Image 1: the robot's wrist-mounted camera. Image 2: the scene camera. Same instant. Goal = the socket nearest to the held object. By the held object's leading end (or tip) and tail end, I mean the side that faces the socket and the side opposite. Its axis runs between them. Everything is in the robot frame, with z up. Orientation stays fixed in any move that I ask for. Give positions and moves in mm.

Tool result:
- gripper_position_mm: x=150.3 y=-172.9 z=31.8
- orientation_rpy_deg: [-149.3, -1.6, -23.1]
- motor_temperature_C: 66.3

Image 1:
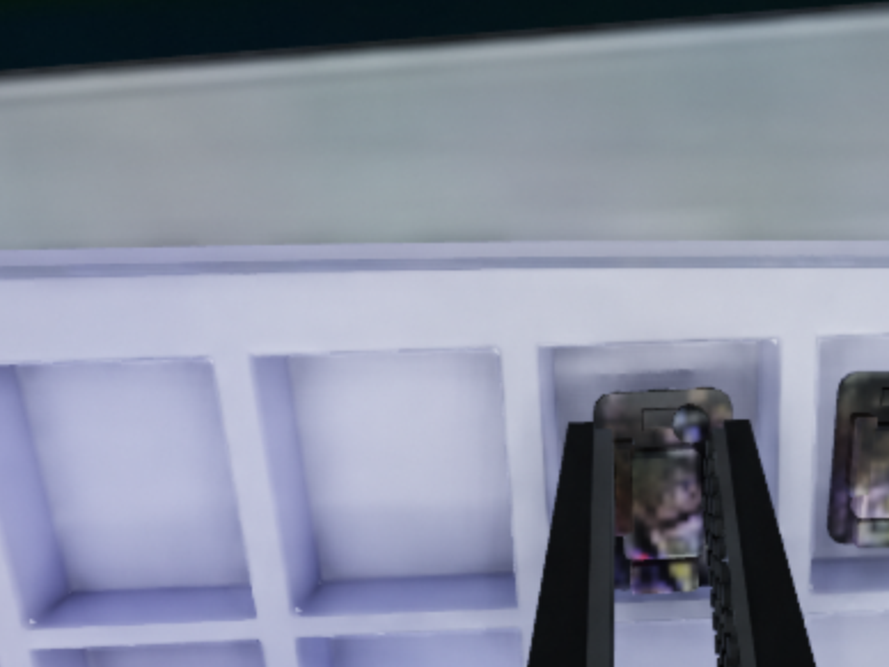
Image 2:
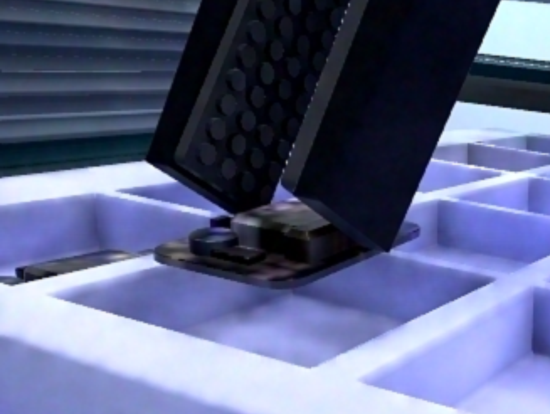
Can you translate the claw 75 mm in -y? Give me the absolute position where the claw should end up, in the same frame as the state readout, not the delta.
x=150.3 y=-247.9 z=31.8
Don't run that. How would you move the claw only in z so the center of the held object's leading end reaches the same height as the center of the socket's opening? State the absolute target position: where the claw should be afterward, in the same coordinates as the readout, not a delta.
x=150.3 y=-172.9 z=25.0
